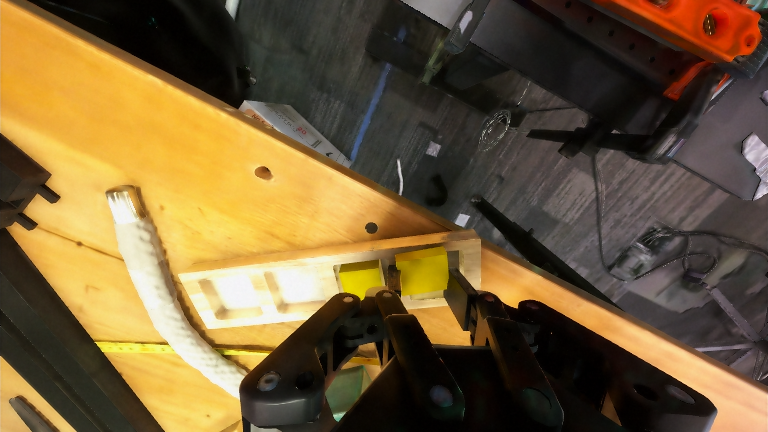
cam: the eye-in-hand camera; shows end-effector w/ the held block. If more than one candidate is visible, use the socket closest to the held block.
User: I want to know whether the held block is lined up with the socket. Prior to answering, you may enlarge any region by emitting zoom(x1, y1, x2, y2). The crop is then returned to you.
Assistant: zoom(360, 160, 520, 320)
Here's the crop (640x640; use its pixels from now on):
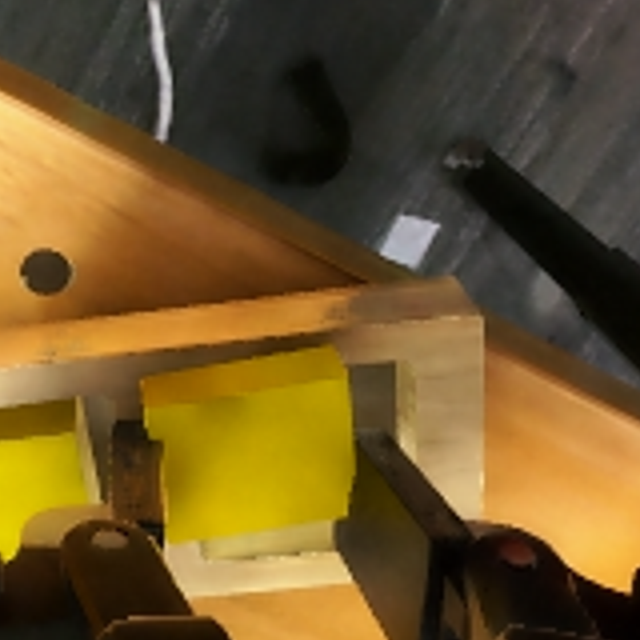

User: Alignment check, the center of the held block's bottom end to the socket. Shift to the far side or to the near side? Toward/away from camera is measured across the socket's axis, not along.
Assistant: Far side

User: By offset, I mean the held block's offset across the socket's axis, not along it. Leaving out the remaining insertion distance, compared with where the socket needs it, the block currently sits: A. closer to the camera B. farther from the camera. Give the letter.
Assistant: A

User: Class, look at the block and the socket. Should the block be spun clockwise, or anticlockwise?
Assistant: clockwise

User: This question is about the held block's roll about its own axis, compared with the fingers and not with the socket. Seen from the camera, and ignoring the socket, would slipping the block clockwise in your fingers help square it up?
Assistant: Yes

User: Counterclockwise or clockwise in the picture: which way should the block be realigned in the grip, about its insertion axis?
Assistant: clockwise
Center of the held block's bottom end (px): (245, 428)
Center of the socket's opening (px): (301, 465)
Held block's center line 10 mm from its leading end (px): (254, 462)
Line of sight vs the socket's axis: 36.7°
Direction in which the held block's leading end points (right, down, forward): [0.00, -0.34, 0.94]
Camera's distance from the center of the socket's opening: 18.0 cm
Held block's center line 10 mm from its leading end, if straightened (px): (252, 463)
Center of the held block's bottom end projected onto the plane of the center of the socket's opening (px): (242, 416)
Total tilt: 2.2°
